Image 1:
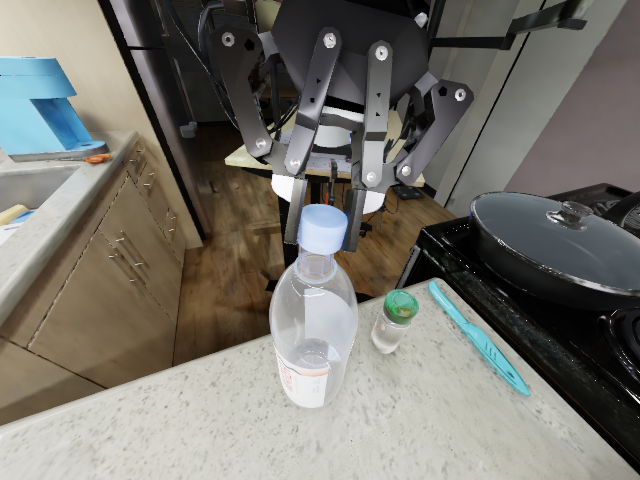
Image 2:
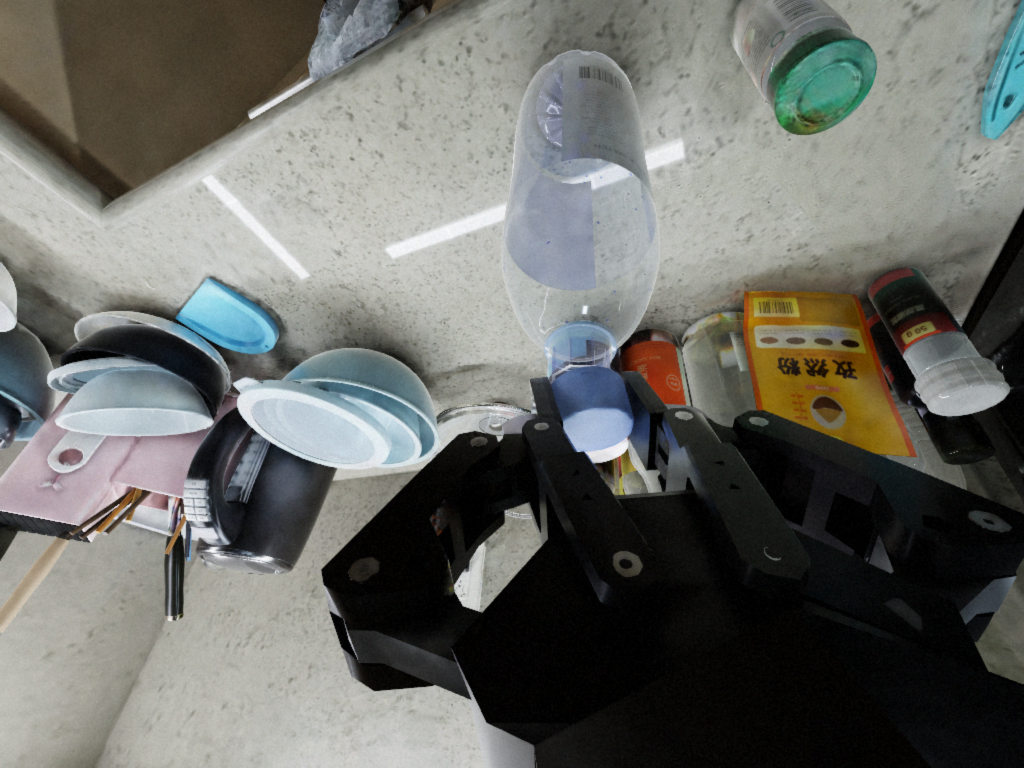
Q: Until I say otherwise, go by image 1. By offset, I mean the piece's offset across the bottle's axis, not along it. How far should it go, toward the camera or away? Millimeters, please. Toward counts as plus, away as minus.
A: +2.0 mm
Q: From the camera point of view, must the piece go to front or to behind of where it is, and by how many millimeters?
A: To front, 2.0 mm
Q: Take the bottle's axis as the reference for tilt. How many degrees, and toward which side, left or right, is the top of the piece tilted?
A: 8 degrees, right
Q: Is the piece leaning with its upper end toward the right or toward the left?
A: Its upper end is leaning toward the right.
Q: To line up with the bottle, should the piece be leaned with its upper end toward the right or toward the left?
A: Its upper end should be leaned toward the left.
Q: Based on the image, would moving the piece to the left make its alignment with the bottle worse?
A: No
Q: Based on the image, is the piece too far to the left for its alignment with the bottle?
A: No
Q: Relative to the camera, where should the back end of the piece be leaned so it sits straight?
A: Toward the camera
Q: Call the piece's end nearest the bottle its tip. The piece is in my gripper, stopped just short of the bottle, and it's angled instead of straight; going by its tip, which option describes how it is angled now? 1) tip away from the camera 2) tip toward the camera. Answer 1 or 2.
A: 2
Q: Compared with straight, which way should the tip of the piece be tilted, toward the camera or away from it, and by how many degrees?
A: Away from the camera, 5°
